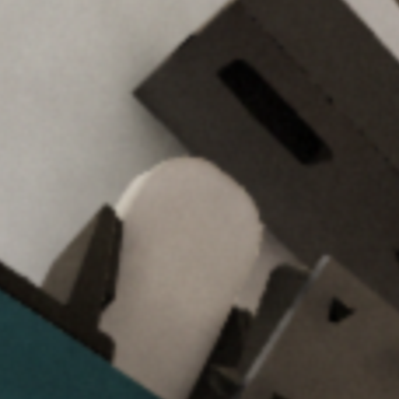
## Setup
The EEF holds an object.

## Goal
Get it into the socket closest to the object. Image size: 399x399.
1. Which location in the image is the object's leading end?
(215, 180)
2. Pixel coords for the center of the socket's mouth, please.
(274, 115)
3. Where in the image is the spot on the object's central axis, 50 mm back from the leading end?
(136, 322)
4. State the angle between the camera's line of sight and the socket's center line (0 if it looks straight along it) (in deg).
65°
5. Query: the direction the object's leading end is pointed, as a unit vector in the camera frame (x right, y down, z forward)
[0.42, -0.74, 0.53]
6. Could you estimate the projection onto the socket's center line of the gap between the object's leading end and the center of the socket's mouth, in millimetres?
30.5 mm
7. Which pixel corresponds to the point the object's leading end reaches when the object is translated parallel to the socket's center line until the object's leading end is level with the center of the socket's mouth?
(273, 114)
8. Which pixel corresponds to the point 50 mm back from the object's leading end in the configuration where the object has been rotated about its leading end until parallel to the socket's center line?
(105, 306)
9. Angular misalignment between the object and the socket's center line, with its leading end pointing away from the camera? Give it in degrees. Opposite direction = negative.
+11
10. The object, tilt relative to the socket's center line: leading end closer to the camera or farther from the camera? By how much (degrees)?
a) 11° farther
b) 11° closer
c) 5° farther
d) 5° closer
a
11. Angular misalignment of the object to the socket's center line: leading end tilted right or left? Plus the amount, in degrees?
Left, 11°
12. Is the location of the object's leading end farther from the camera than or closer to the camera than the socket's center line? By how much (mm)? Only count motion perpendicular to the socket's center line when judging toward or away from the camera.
Hard to tell from this view: probably between 8.0 mm closer and 4.0 mm farther. I'd look again from closer, or from another side.
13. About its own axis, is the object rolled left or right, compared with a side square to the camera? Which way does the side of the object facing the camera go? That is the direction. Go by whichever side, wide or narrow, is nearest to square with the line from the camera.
Right
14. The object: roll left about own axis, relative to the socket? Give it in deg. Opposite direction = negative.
-2
